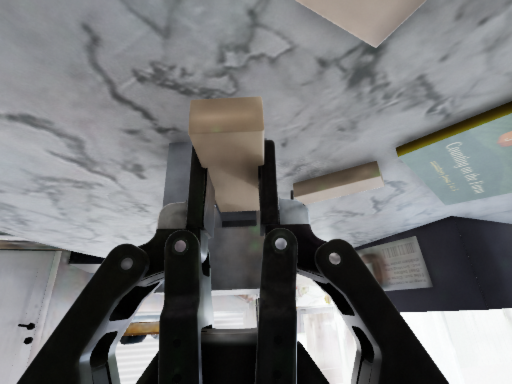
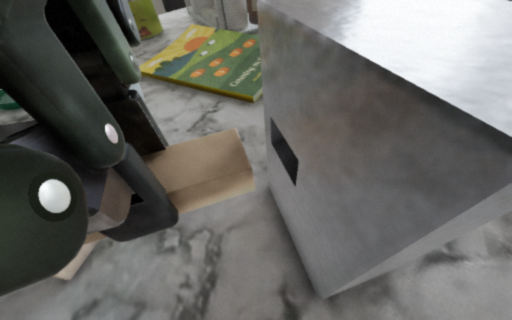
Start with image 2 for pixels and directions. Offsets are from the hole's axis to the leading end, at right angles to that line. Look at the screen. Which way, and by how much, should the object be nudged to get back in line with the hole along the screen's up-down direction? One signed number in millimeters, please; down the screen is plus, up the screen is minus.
+1.4 mm
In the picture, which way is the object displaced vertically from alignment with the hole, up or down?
Up
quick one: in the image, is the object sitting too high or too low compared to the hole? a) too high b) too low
a
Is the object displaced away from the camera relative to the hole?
Yes
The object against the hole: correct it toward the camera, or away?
toward the camera
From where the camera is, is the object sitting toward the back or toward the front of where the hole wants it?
back
